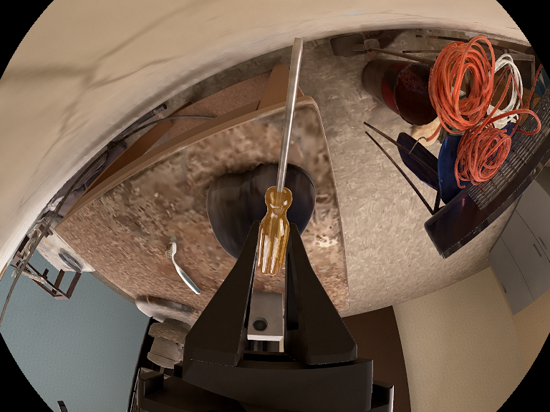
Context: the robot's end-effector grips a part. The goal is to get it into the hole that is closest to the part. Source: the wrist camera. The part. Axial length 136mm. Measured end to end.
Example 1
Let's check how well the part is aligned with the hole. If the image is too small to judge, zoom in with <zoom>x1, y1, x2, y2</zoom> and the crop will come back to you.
<zoom>150, 200, 350, 400</zoom>
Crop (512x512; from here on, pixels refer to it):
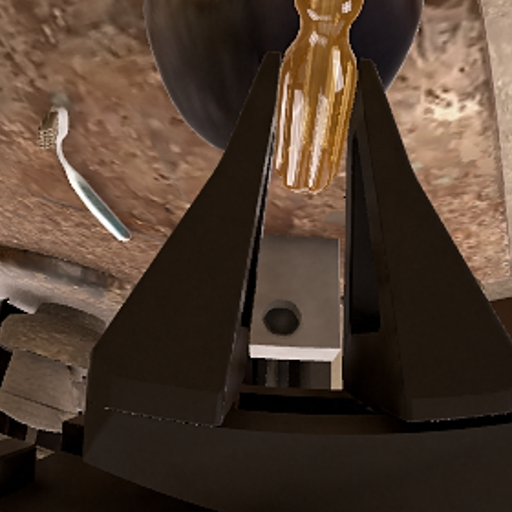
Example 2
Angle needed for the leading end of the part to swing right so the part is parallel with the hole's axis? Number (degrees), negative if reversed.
-1
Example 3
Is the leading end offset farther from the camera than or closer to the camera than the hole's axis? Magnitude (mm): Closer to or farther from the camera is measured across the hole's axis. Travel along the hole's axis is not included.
farther, 1.5 mm
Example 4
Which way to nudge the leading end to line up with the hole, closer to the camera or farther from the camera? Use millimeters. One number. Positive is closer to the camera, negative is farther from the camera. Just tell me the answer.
1.5
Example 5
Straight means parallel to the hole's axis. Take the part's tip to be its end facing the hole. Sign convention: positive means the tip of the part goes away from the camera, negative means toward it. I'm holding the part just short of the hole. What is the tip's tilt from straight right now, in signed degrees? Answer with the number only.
-4
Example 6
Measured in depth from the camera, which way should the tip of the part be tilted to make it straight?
Away from the camera
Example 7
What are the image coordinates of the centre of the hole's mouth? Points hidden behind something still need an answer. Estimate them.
(281, 317)
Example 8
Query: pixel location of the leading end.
(305, 175)
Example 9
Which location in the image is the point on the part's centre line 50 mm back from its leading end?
(323, 37)
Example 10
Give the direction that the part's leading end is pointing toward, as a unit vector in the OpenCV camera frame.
[-0.09, 0.79, 0.61]
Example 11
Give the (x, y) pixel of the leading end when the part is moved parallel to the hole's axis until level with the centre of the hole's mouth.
(282, 314)
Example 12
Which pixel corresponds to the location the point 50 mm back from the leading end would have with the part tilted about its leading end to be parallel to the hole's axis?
(325, 49)
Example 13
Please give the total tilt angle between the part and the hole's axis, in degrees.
4°
